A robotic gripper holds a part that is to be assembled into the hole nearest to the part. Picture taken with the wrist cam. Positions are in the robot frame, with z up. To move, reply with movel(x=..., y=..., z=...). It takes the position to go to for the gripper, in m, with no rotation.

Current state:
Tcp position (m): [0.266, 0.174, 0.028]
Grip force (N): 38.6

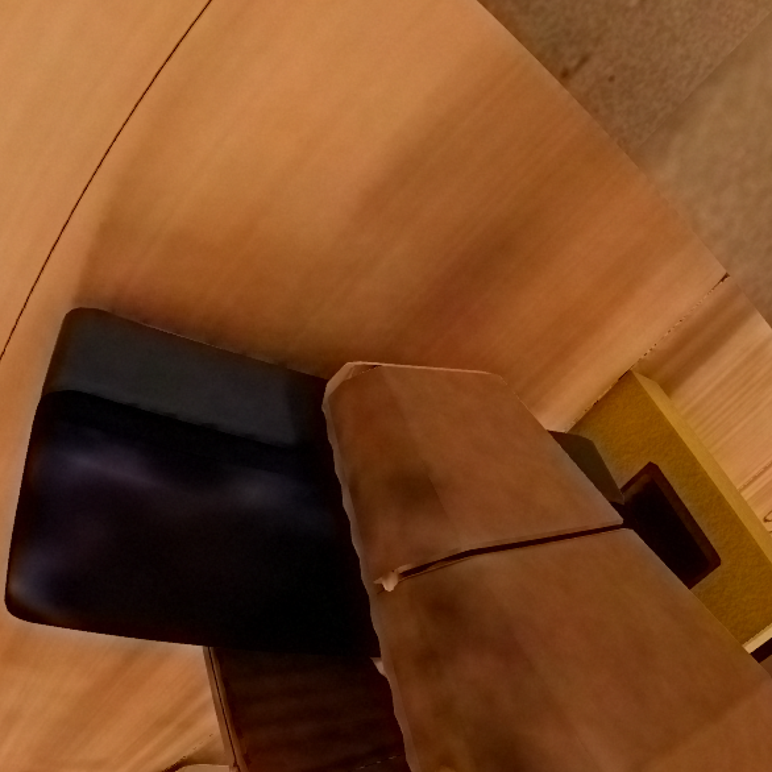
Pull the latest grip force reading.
38.6 N
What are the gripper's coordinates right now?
[0.266, 0.174, 0.028]
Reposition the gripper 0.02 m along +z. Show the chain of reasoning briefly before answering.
Now at [0.266, 0.174, 0.028]
Move by [0.000, 0.000, 0.020]
x: 0.266 + 0.000 = 0.266
y: 0.174 + 0.000 = 0.174
z: 0.028 + 0.020 = 0.048
Final answer: movel(x=0.266, y=0.174, z=0.048)
